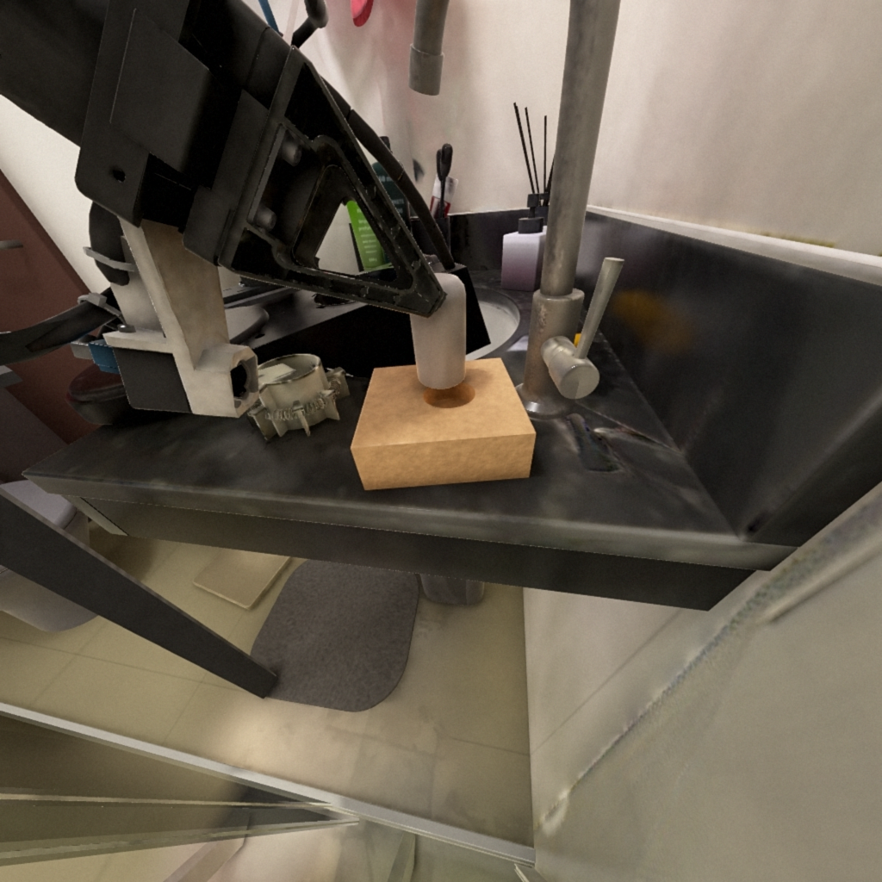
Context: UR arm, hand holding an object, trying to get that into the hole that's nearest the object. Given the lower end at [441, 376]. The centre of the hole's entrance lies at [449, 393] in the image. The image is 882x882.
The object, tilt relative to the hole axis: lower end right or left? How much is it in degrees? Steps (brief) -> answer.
Lower end at [441, 376]
30 mm back along its center line: [438, 328]
If it were straight, that would be at [437, 326]
The difference has a component of 0.7 px right
At about 1.85 px/mm, that's 0.7 / 1.85 = 0.4 mm
Its tail end leans asin(0.4 / 30) = 1° that way, so its lower end points left
Final answer: Left, 1°
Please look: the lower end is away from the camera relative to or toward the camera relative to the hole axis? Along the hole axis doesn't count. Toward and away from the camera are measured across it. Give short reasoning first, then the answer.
Lower end at [441, 376], hole at [449, 393]
Gap along the axis ≈ 2.7 mm
Pushed straight in, it lands at [442, 380]
Its miss has a component of 13.9 px away from the camera
Scale that way ≈ 0.83 px/mm
Offset = 13.9 / 0.83 = 16.7 mm
Final answer: Away
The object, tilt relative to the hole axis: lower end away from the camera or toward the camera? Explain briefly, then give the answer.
If it were straight, the object would be seen about 63° from end-on
It's seen about 57° from end-on
Its tail end leans 63 - 57 = 6° toward the camera, so its lower end points away from the camera
Final answer: Away
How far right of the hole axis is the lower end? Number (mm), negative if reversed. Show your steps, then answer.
Lower end at [441, 376], hole at [449, 393]
Gap along the axis ≈ 2.7 mm
Pushed straight in, it lands at [442, 380]
Its miss has a component of 6.0 px left
Scale that way ≈ 1.69 px/mm
Offset = 6.0 / 1.69 = 3.6 mm
Final answer: -3.6
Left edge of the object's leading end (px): [418, 377]
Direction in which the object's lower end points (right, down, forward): [0.06, 0.70, 0.71]
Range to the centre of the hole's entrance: 17.3 cm
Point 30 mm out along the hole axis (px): [445, 342]
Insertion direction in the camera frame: [0.07, 0.77, 0.63]
